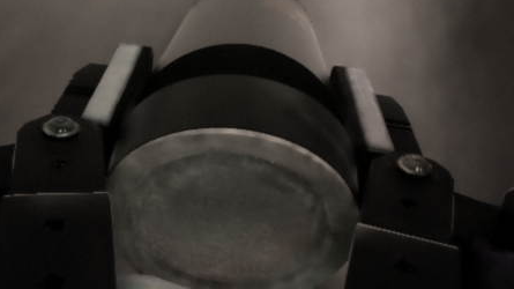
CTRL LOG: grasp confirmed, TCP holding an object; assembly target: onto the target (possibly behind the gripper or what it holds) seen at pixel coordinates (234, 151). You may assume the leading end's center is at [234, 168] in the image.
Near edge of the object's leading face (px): [247, 74]
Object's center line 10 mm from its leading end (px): [228, 213]
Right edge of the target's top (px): [345, 166]
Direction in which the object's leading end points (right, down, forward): [0.08, -0.63, 0.78]
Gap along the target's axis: 9 mm
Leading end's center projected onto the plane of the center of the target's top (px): [236, 149]
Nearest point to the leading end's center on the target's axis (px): [232, 170]
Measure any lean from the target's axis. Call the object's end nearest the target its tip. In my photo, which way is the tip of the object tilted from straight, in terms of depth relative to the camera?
Toward the camera
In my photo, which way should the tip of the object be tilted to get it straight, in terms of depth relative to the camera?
Away from the camera
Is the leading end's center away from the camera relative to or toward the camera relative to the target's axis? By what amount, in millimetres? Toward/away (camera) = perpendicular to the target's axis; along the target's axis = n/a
1 mm toward
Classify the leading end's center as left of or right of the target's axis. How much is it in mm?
0 mm
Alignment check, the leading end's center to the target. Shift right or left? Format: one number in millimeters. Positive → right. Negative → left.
0
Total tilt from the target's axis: 23°
